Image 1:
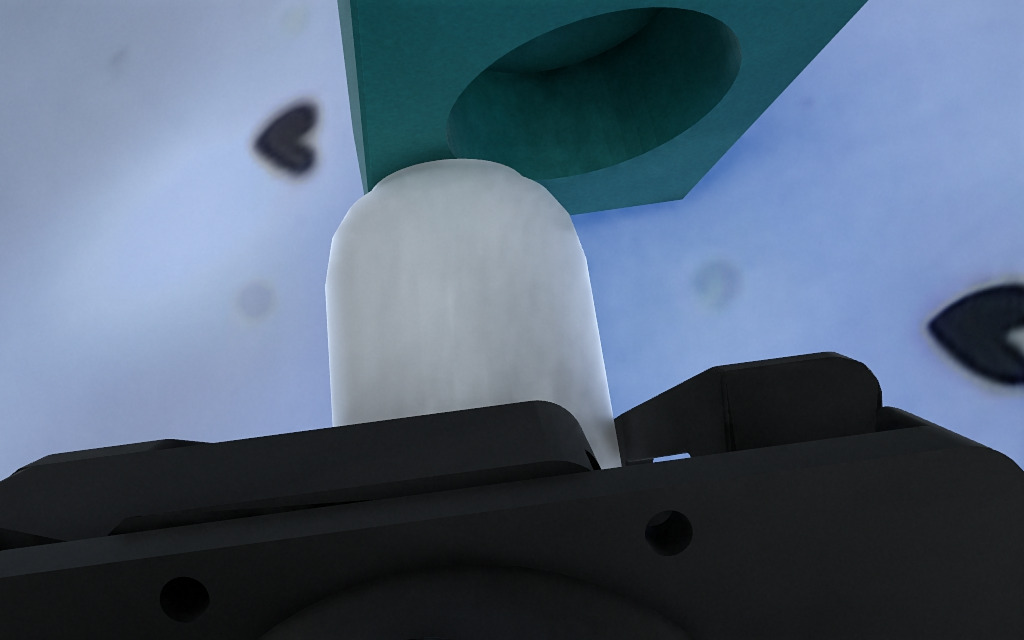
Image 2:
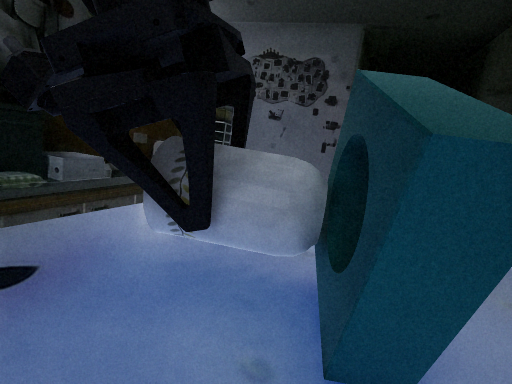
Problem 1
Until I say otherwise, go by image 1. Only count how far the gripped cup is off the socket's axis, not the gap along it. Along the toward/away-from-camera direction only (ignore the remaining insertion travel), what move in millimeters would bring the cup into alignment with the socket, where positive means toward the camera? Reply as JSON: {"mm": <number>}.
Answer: {"mm": 18.8}

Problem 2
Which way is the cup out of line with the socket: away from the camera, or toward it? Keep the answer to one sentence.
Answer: It is out of line away from the camera.

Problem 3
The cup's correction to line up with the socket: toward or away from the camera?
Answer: Toward

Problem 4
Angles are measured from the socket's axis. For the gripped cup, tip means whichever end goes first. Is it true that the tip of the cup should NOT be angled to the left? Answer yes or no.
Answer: no

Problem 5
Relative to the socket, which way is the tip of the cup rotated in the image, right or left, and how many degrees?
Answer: Right, 5 degrees

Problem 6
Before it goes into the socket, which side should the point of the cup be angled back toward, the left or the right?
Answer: It should be angled back toward the left.

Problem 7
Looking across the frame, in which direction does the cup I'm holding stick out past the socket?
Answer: To the left.
